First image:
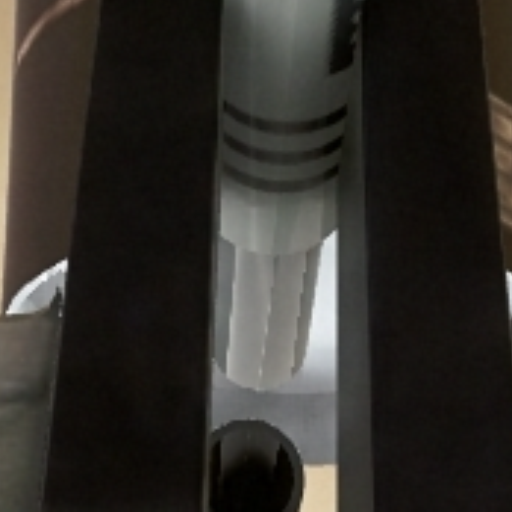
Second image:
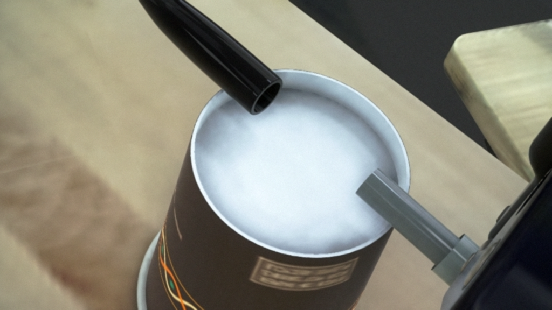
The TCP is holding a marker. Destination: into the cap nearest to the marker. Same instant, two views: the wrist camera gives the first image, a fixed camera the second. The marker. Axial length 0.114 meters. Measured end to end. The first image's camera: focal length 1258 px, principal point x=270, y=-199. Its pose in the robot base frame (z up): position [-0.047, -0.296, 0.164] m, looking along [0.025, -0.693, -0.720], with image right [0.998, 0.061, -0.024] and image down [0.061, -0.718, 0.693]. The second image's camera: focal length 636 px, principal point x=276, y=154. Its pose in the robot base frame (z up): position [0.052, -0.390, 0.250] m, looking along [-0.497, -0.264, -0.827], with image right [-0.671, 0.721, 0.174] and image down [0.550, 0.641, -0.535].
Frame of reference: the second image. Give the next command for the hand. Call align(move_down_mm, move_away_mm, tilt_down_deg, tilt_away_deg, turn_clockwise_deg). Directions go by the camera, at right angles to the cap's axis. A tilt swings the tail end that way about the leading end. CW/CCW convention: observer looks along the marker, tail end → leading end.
align(0.7, -0.2, 0, -2, 0)

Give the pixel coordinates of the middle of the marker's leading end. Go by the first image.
x=259, y=340

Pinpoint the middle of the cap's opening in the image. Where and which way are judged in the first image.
x=248, y=477

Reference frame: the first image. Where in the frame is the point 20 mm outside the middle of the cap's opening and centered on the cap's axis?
x=257, y=405

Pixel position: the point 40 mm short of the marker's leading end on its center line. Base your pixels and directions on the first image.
x=282, y=78

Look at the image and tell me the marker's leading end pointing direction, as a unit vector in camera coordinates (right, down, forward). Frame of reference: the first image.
[-0.05, 0.75, 0.66]

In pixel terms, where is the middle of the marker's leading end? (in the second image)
x=366, y=180

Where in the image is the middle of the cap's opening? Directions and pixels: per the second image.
x=267, y=97

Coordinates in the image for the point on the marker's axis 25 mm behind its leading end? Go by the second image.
x=442, y=247

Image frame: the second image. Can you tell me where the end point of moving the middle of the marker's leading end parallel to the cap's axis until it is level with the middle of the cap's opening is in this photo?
x=269, y=95

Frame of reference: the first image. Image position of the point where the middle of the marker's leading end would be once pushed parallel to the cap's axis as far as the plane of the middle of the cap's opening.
x=241, y=479
